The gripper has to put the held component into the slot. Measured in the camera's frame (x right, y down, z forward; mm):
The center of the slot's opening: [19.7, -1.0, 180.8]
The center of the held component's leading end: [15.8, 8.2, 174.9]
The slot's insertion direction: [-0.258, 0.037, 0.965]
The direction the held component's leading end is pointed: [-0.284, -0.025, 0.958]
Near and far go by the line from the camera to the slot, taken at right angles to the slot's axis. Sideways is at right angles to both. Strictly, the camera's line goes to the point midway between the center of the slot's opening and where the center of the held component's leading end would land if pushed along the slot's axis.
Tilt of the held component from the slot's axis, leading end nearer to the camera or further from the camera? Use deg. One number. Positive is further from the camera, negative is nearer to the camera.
-1
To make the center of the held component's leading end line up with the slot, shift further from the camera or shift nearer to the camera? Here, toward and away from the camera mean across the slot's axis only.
further
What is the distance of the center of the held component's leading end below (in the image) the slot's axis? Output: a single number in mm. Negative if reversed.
9
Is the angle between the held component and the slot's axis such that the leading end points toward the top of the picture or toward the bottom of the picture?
up
